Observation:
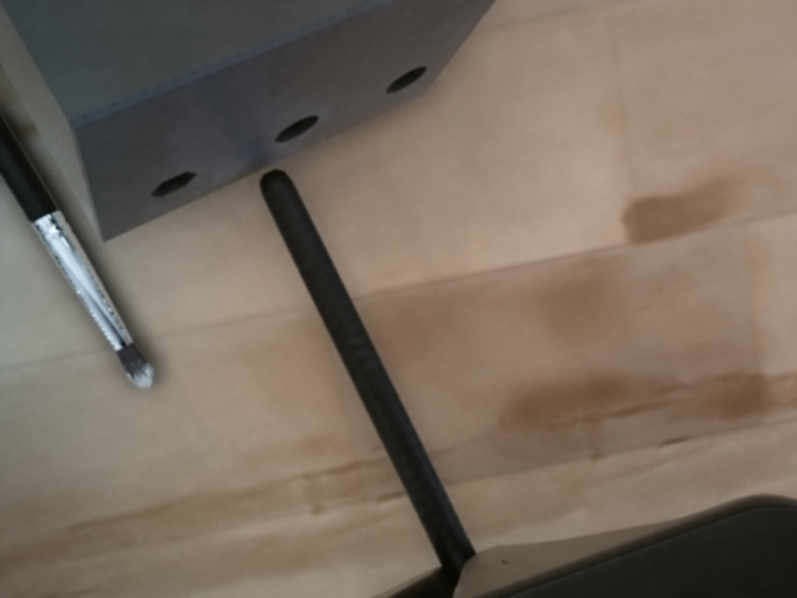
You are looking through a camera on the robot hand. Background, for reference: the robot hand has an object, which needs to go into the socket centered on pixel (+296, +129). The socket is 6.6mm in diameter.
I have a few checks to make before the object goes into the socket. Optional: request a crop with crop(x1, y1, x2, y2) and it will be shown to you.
crop(120, 100, 470, 450)
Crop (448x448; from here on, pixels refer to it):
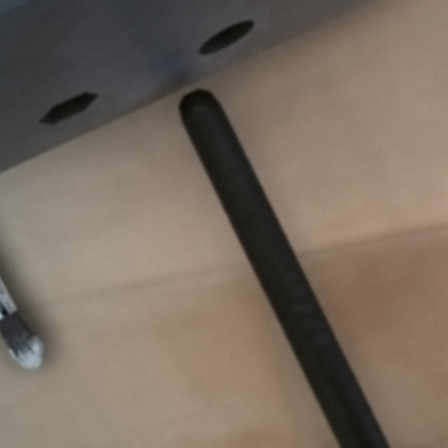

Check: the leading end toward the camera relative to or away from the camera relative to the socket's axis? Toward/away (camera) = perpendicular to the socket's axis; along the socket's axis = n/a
away

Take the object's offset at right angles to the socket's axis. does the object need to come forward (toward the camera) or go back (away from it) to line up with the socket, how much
forward, 6 mm
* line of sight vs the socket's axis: 75 deg
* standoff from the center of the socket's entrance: 2 mm
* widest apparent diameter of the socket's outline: 64 px
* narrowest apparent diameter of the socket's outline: 17 px
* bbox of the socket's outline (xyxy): [198, 20, 254, 54]
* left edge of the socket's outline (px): [198, 53]
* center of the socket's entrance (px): [226, 37]

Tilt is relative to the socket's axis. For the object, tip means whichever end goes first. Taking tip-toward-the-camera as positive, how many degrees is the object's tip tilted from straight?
15 degrees

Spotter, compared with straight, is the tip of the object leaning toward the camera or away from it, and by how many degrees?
Toward the camera, 15°

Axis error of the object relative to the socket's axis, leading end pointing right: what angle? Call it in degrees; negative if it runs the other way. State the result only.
4
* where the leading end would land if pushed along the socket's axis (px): [183, 79]
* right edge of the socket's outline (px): [254, 22]
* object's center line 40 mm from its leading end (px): [343, 400]
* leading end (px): [190, 92]
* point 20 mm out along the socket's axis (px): [322, 205]
